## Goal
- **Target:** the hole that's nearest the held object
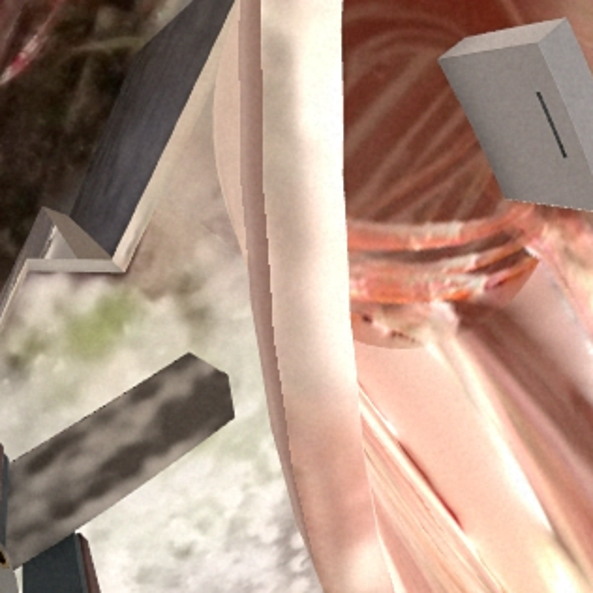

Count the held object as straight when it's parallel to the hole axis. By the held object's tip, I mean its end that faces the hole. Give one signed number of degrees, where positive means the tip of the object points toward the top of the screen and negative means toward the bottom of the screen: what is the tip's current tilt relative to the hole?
-2
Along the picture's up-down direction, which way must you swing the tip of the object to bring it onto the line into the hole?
Upward
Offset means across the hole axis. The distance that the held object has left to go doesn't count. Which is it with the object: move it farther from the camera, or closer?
Move it farther from the camera, 2 mm.
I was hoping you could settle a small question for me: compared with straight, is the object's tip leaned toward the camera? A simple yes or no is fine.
Yes
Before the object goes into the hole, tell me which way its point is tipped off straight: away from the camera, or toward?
Toward
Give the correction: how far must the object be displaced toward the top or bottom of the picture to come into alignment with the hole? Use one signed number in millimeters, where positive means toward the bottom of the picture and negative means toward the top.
+6 mm
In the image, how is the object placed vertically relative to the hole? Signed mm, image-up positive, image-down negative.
+6 mm
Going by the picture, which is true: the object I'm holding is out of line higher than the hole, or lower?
higher
